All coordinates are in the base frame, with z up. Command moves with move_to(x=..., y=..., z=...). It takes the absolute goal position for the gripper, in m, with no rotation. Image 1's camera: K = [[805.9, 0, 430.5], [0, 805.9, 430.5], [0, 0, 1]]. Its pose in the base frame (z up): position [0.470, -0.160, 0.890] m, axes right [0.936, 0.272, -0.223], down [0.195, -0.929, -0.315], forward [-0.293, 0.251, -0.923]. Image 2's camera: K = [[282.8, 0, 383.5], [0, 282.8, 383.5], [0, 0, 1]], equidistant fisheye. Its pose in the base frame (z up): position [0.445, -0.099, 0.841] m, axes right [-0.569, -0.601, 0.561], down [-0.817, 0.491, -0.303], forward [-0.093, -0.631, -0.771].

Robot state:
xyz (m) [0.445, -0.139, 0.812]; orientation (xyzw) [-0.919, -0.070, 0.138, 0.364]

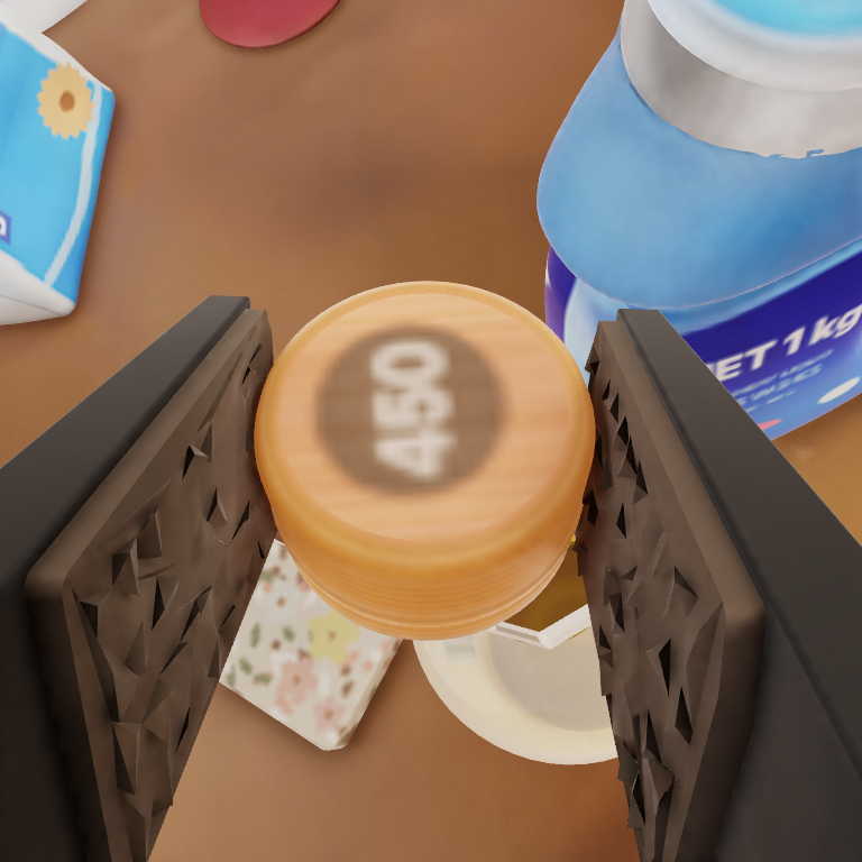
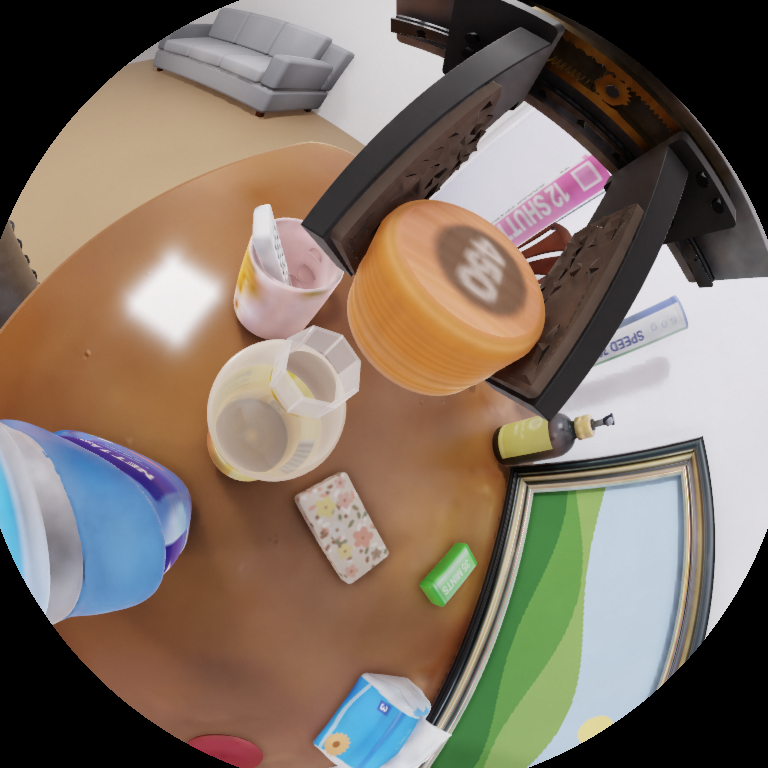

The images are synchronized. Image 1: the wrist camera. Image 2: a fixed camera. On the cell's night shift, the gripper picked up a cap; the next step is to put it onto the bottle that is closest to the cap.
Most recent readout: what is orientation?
[-0.919, -0.070, 0.138, 0.364]

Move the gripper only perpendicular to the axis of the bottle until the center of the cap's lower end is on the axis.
move_to(x=0.451, y=-0.137, z=0.812)

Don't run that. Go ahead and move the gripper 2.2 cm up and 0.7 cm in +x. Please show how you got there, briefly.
Now at [0.445, -0.139, 0.812]
Move by [0.007, 0.000, 0.022]
x: 0.445 + 0.007 = 0.452
y: -0.139 + 0.000 = -0.139
z: 0.812 + 0.022 = 0.834
=> move_to(x=0.452, y=-0.139, z=0.834)
